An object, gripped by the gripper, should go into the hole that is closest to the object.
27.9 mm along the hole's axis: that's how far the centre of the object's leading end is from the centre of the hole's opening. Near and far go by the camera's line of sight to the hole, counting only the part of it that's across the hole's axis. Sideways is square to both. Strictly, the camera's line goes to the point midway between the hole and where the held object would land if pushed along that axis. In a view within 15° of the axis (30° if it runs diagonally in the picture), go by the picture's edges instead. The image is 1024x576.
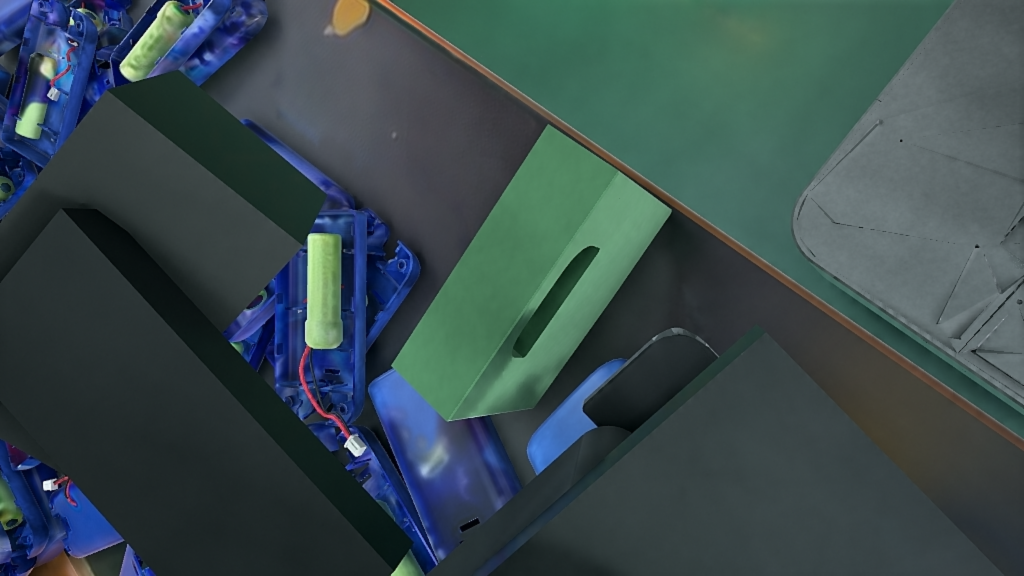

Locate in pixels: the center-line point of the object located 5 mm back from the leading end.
(582, 417)

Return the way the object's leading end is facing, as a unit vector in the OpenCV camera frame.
[-0.36, -0.58, 0.73]

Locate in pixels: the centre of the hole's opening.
(552, 302)

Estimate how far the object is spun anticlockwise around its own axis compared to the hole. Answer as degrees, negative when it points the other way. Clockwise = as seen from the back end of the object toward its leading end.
-2

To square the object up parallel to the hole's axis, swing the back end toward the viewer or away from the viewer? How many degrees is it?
Away, 23°

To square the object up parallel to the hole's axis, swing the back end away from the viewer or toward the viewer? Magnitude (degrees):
Away, 23°

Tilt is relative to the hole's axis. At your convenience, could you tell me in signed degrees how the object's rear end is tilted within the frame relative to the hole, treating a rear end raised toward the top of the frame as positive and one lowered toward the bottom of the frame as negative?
-13°

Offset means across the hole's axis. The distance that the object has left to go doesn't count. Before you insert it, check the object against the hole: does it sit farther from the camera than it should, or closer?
Closer

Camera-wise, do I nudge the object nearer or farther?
farther

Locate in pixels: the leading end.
(574, 404)
